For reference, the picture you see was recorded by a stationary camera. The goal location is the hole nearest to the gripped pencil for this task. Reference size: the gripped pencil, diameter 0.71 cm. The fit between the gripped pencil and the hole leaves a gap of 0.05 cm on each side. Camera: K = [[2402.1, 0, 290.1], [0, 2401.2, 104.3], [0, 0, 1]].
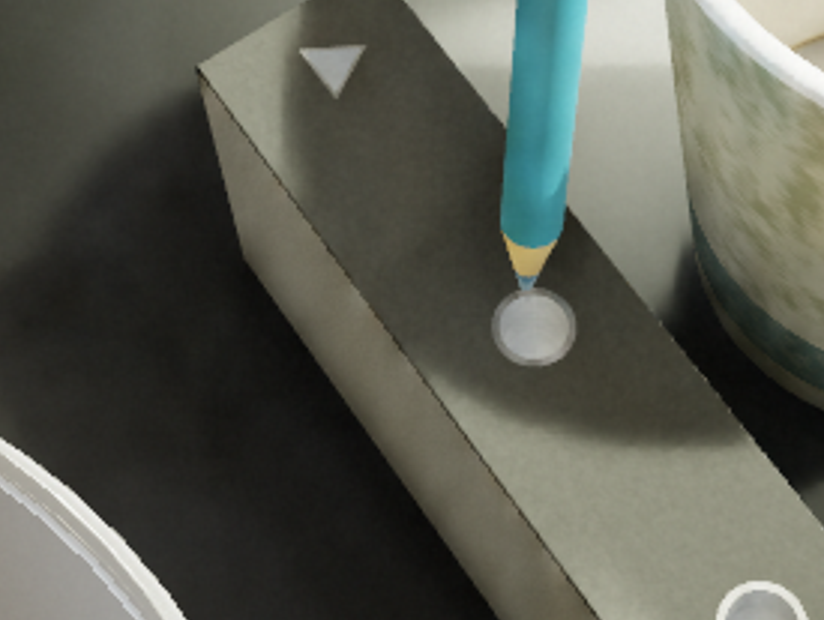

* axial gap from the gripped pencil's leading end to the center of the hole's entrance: 2.4 mm
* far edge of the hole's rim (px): [534, 294]

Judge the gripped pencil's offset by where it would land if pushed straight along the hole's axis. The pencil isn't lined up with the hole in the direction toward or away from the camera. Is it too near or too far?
Too far
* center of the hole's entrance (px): [533, 326]

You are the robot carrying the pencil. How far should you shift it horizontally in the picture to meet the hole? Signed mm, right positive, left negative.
+1.0 mm

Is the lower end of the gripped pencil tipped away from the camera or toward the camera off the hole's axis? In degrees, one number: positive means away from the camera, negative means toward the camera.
-8

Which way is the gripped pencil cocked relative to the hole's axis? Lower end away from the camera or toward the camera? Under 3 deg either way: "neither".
toward
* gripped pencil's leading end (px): [525, 288]
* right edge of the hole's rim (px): [568, 327]
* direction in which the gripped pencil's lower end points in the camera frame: [0.03, 0.58, 0.82]
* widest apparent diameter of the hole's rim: 69 px
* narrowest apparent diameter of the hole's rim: 63 px

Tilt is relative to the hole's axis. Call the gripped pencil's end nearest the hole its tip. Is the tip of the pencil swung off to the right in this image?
No.

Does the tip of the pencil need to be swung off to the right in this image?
Yes.
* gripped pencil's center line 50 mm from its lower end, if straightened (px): [525, 90]
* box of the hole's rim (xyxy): [499, 294, 568, 358]
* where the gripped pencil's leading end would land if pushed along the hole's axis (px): [525, 296]
